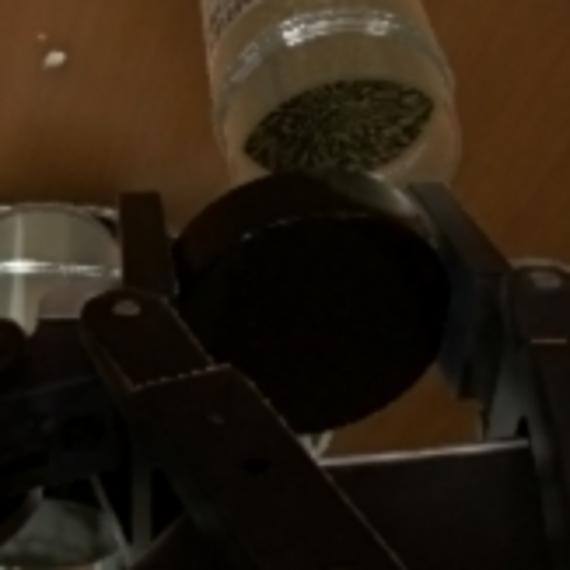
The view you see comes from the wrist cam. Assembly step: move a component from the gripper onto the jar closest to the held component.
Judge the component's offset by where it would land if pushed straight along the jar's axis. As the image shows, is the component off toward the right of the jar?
No
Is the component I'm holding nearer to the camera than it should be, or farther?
It's farther than it should be.
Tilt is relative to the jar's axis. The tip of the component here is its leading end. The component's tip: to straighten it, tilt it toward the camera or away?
Toward, by 12°.
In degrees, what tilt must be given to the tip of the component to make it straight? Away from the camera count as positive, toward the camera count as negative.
-12°
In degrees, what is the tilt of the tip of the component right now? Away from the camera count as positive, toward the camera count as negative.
+12°
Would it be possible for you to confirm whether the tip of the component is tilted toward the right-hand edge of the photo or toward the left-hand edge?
It is tilted toward the left-hand edge.
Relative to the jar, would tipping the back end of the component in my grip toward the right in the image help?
No
